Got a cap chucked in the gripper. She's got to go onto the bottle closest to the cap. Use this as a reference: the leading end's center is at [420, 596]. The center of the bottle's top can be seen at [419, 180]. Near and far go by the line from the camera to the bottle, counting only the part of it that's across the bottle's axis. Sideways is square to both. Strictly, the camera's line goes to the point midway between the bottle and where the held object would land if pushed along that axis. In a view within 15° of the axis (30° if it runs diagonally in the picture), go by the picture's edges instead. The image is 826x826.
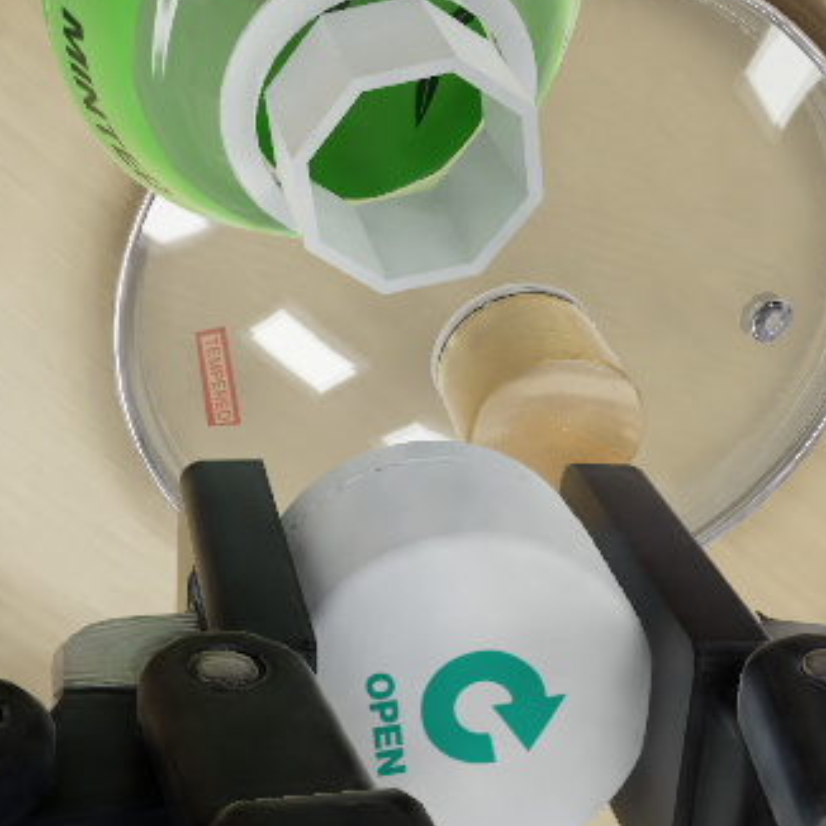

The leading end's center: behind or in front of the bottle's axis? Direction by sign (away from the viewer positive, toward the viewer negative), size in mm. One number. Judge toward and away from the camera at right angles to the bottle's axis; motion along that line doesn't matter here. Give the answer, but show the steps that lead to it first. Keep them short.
Leading end at [420, 596], bottle at [419, 180]
Gap along the axis ≈ 29.1 mm
Pushed straight on, it lands at [356, 420]
Its miss has a component of 196.4 px away from the viewer
Scale that way ≈ 8.74 px/mm
Offset = 196.4 / 8.74 = 22.5 mm
Final answer: 22.5

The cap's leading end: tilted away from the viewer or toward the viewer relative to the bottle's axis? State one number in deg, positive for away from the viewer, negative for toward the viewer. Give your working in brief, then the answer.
If it were straight, the cap would be seen about 40° from end-on
It's seen about 27° from end-on
Its tail end leans 40 - 27 = 13° toward the viewer, so its leading end points away from the viewer
Final answer: 13

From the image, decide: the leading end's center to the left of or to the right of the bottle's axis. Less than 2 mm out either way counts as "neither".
left
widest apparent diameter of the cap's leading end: 342 px
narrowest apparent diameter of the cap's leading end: 303 px
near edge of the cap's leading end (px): [354, 453]
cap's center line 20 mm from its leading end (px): [468, 705]
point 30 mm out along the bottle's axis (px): [502, 337]
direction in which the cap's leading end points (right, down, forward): [0.01, -0.32, 0.95]
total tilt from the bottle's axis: 13 degrees
